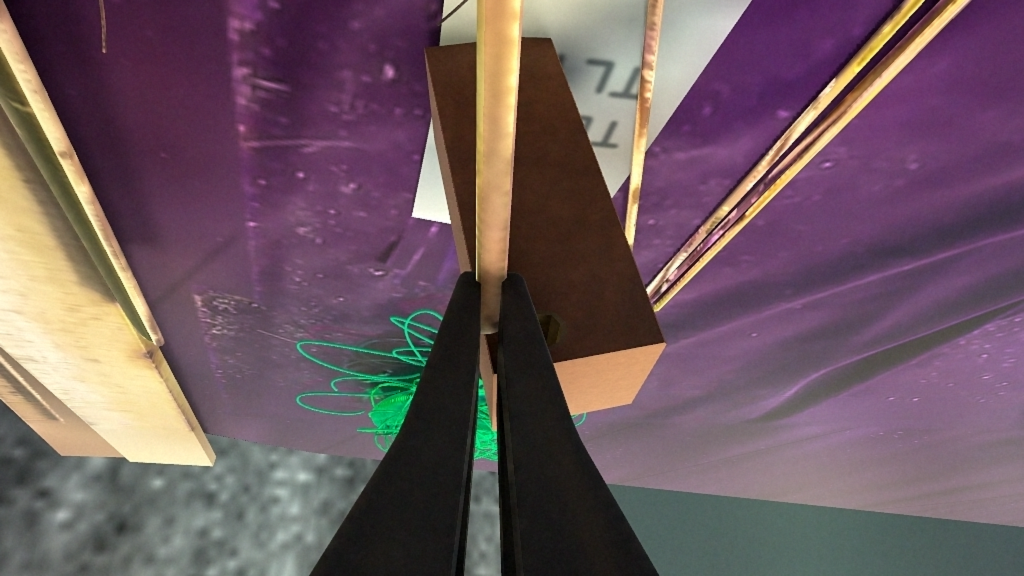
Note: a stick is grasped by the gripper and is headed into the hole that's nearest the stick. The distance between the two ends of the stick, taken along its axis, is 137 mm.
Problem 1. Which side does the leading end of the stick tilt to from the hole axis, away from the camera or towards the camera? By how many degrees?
1° away

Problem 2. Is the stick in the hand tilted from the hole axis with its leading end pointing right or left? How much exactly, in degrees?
1° left

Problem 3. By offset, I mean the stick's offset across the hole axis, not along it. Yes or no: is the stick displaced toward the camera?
Yes

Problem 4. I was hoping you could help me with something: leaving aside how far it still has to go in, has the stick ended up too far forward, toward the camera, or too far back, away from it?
forward
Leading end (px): (489, 326)
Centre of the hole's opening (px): (536, 331)
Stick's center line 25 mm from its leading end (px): (492, 250)
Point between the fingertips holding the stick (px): (490, 291)
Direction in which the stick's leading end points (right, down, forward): [-0.05, 0.50, 0.87]
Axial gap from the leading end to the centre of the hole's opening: 3.7 mm
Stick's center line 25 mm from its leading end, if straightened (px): (490, 248)
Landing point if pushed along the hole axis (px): (489, 335)
